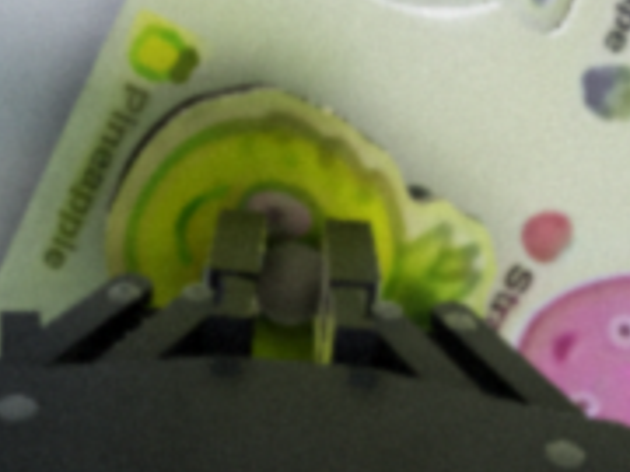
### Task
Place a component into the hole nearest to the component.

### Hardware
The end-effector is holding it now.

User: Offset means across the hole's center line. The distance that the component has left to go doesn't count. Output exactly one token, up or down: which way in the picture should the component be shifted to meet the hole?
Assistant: down
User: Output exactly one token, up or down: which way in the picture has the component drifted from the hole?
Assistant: up
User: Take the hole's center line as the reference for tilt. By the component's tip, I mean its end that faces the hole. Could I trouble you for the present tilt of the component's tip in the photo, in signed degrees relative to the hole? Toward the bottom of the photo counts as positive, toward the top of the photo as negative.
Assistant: -4.2°
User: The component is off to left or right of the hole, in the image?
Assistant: Right
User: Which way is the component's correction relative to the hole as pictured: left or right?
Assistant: Left
